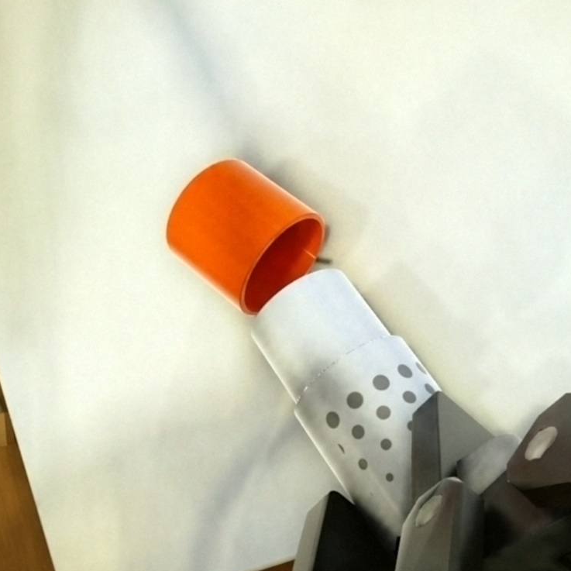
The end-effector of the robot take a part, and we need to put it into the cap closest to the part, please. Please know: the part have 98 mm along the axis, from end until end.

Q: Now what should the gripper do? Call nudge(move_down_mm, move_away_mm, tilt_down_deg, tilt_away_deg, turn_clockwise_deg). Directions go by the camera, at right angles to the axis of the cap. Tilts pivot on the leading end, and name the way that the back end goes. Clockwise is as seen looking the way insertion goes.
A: nudge(-4.9, 2.4, -15, 3, 0)
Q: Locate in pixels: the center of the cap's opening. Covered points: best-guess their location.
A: (284, 266)
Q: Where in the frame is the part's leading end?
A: (298, 306)
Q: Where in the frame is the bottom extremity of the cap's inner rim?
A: (249, 311)
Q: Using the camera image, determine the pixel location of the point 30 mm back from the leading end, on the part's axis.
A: (379, 420)
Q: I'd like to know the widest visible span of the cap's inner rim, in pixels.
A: 113 px
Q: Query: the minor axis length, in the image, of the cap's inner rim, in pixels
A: 46 px
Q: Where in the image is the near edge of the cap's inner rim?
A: (265, 250)
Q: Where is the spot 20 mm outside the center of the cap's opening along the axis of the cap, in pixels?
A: (353, 319)
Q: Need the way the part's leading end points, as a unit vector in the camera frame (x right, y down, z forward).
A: [-0.54, -0.73, 0.42]
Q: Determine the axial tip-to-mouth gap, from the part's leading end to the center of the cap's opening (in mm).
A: 10 mm
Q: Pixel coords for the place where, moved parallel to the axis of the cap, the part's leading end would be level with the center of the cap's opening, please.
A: (266, 281)
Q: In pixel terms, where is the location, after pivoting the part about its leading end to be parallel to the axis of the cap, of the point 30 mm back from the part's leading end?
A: (409, 393)
